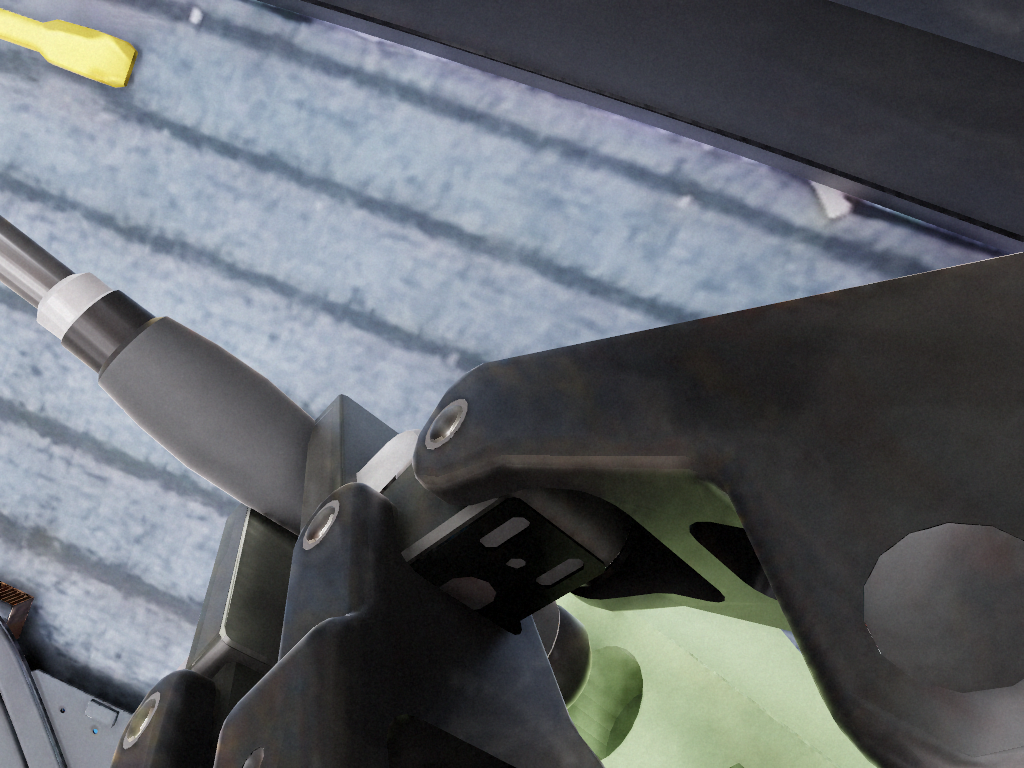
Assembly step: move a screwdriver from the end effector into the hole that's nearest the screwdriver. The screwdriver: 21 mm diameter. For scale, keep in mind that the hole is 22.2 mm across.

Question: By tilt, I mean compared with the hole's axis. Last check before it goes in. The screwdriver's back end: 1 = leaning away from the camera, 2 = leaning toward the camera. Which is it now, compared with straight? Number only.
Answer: 1
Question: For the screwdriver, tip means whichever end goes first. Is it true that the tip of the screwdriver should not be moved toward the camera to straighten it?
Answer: Yes
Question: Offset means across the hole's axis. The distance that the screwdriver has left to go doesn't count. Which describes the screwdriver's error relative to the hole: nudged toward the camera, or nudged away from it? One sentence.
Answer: It's nudged away from the camera.
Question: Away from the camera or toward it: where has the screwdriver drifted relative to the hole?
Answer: Away from it
